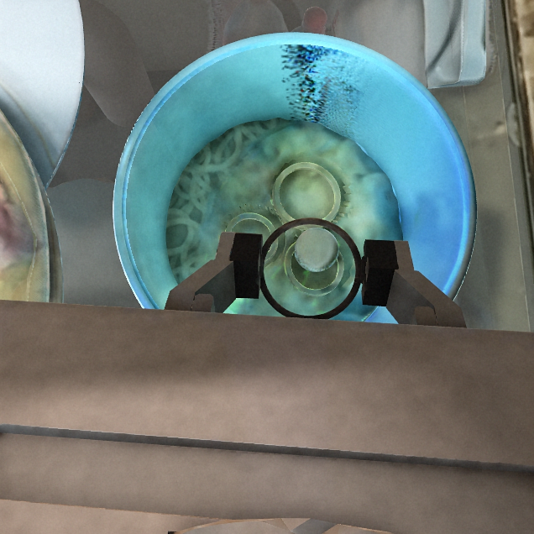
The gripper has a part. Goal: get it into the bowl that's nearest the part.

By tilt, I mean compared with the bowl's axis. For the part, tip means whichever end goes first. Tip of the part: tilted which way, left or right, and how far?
6° to the right
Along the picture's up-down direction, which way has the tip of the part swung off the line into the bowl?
Upward
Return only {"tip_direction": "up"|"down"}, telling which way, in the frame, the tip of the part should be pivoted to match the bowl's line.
{"tip_direction": "down"}
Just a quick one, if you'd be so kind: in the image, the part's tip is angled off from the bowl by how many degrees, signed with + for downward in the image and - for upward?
-9°
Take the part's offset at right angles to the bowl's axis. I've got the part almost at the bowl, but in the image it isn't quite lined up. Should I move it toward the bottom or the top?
top
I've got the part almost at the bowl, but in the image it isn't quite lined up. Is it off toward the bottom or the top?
bottom
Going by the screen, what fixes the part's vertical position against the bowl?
Bring it higher
